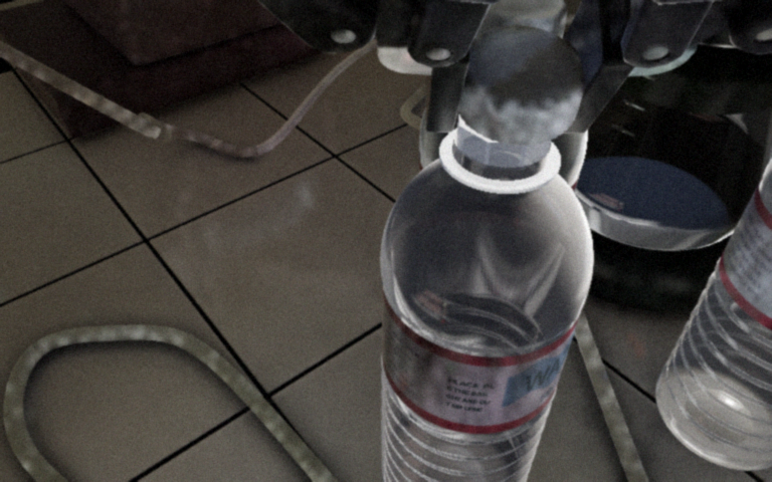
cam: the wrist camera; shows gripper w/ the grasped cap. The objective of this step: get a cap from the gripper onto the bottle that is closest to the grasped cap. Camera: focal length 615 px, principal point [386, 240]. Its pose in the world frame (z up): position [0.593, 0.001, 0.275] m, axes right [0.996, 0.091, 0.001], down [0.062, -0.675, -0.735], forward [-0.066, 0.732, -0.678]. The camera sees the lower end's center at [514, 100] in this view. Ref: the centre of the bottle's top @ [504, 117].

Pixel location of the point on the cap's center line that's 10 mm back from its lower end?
[522, 68]
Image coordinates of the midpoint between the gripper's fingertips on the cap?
[503, 97]
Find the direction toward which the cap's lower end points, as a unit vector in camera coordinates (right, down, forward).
[0.00, 0.54, 0.84]
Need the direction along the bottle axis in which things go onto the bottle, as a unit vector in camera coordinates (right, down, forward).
[0.00, 0.74, 0.68]
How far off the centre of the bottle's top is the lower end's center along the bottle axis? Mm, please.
6.3 mm
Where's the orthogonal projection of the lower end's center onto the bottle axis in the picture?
[508, 95]
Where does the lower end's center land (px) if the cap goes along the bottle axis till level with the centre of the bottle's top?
[511, 122]
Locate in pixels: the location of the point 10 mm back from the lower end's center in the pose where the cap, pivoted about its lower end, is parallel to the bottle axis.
[520, 62]
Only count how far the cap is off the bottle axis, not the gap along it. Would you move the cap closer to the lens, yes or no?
No
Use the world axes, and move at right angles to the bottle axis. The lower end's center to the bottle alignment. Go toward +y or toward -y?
+y
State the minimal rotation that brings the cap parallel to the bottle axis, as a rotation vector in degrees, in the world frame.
[-14, -1, 0]
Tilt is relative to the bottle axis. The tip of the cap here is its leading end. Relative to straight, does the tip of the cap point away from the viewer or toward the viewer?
away
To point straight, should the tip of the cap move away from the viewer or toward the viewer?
toward
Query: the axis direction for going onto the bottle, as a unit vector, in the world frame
[0.00, 0.00, -1.00]
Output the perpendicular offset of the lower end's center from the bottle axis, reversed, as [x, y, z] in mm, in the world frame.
[-1.5, 2.1, 0.0]
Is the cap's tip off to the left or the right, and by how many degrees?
The left, 3°
